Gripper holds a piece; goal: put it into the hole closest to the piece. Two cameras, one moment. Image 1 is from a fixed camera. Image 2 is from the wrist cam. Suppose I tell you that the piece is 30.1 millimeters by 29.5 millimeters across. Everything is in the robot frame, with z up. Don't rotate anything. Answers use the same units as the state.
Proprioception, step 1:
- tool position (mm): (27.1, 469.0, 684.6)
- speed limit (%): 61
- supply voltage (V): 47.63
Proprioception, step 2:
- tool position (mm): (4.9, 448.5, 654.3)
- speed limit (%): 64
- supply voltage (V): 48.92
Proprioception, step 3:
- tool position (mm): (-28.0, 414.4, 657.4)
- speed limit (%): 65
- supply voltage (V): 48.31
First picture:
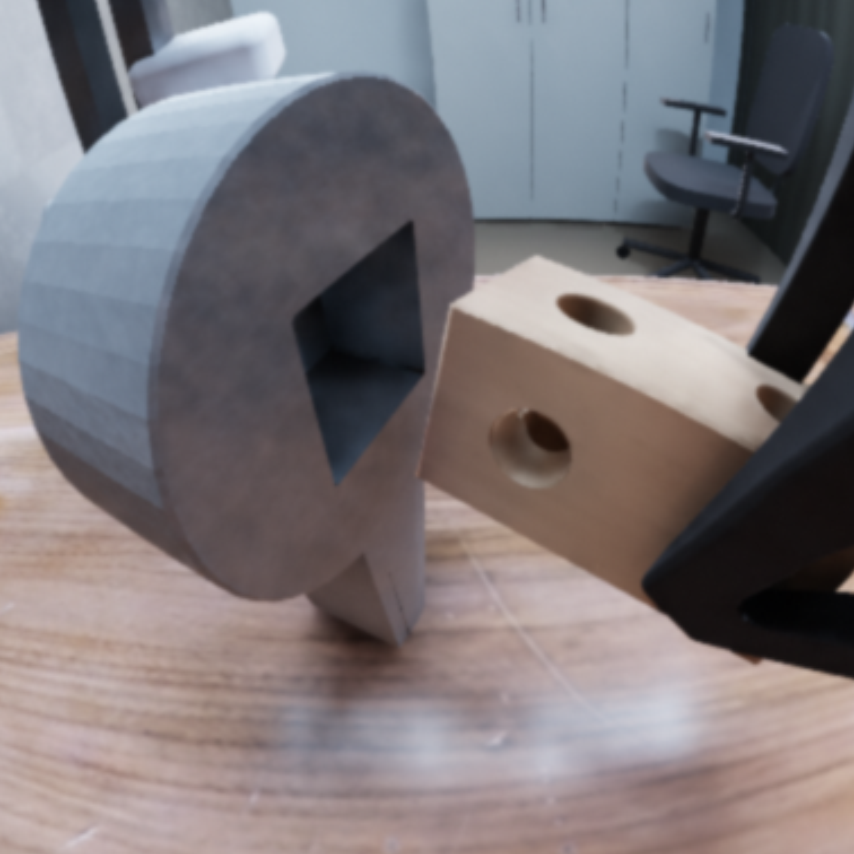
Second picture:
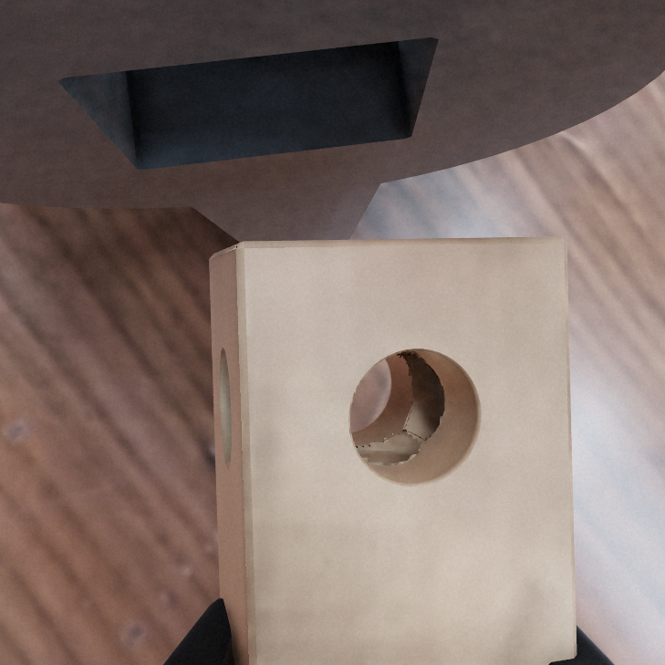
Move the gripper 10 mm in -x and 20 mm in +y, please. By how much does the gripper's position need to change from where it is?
(-10.0, 20.0, 0.0)

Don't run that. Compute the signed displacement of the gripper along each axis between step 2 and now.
(-32.9, -34.1, 3.1)
